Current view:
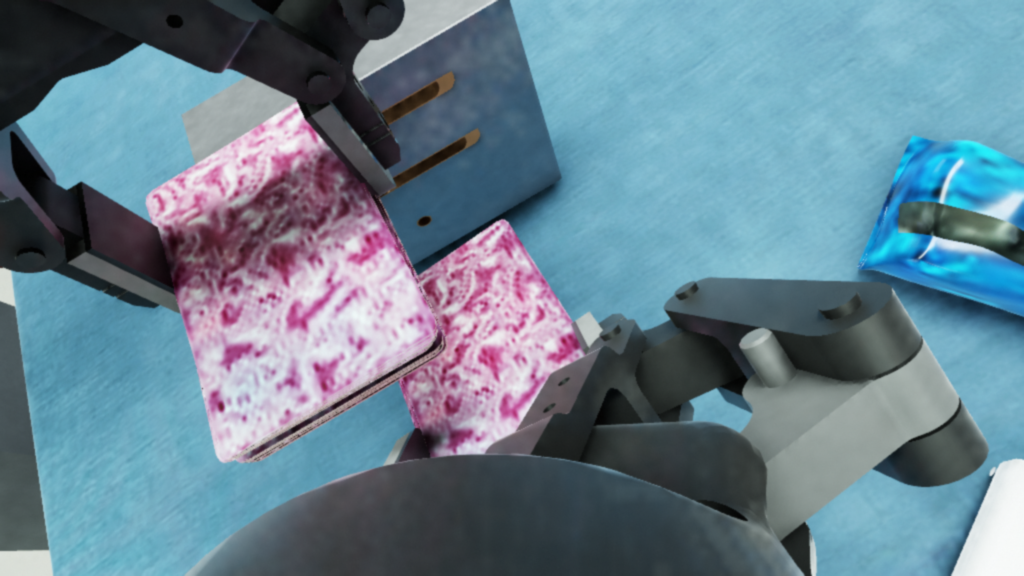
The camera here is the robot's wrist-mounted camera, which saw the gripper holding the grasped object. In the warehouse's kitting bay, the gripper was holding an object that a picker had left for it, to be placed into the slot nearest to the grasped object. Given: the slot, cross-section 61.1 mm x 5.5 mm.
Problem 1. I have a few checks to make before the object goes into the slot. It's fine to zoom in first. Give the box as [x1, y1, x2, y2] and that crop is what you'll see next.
[220, 40, 650, 470]
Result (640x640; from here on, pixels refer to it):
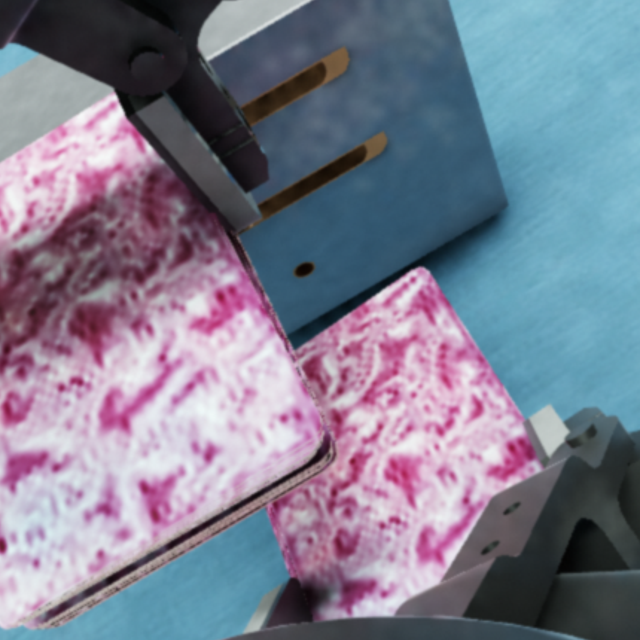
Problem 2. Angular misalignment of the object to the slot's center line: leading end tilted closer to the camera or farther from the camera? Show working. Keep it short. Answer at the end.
Leading end at (324, 334)
50 mm back along its center line: (403, 497)
If it were straight, that would be at (413, 510)
The difference has a component of 13.6 px closer to the camera
At about 1.67 px/mm, that's 13.6 / 1.67 = 8.1 mm
Its tail end leans asin(8.1 / 50) = 9° that way, so its leading end points farther from the camera
Answer: Farther
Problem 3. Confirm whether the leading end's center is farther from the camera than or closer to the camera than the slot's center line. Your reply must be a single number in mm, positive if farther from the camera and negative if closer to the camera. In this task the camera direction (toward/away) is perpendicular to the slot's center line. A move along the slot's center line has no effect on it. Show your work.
Leading end at (324, 334), slot at (261, 212)
Gap along the axis ≈ 34.2 mm
Pushed straight in, it lands at (274, 235)
Its miss has a component of 26.0 px farther from the camera
Scale that way ≈ 2.64 px/mm
Offset = 26.0 / 2.64 = 9.8 mm
Answer: +9.8
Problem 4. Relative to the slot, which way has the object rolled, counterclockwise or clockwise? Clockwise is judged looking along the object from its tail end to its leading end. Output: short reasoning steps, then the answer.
Across its leading end, its midline runs from (227, 400) to (423, 267)
Matched to the slot, that would run from (221, 395) to (427, 273)
So it's rolled about 5° counterclockwise
Answer: Counterclockwise
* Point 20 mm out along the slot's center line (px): (290, 270)
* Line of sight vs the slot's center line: 49 deg
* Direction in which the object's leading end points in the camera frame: [-0.40, -0.69, 0.60]
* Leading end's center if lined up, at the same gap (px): (312, 314)
